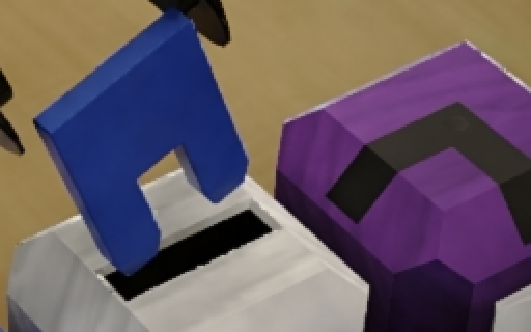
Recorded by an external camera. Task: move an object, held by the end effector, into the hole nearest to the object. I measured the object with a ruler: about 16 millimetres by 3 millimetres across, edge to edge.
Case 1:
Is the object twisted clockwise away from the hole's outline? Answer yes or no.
No
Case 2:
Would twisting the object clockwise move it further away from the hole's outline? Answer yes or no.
No
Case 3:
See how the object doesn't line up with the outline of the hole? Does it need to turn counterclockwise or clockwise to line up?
clockwise
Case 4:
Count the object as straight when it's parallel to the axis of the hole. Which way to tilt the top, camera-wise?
Away from the camera.
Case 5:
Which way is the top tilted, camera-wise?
Toward the camera.
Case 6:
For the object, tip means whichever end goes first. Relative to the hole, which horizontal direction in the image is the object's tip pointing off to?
Right
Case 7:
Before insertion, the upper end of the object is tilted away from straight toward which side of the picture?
Left
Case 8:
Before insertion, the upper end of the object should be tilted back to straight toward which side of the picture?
Right
